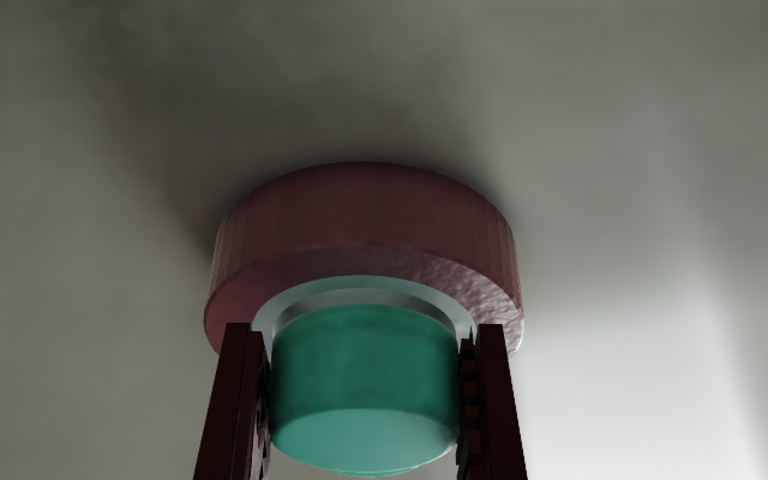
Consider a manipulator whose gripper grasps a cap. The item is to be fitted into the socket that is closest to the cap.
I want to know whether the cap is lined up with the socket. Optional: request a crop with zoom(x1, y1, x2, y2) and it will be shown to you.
zoom(130, 60, 550, 480)
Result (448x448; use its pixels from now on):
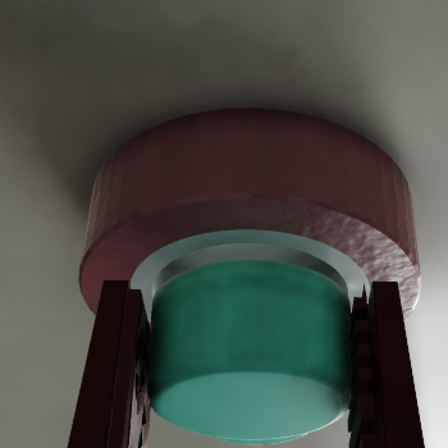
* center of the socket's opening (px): (250, 297)
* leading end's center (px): (251, 309)
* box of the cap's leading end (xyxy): [152, 259, 350, 351]
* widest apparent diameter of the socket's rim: 196 px
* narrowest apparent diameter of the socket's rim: 99 px
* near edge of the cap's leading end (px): (252, 259)
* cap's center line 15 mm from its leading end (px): (250, 395)
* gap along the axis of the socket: 8.8 mm
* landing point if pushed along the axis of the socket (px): (252, 265)

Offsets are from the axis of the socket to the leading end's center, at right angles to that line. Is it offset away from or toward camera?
Toward

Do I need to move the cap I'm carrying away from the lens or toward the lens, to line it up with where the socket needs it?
I need to move it away from the lens.

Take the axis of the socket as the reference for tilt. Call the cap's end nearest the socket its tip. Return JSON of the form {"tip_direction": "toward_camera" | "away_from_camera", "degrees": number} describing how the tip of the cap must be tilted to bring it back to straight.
{"tip_direction": "away_from_camera", "degrees": 2}

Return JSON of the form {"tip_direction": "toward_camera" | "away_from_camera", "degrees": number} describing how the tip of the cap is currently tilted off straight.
{"tip_direction": "toward_camera", "degrees": 2}
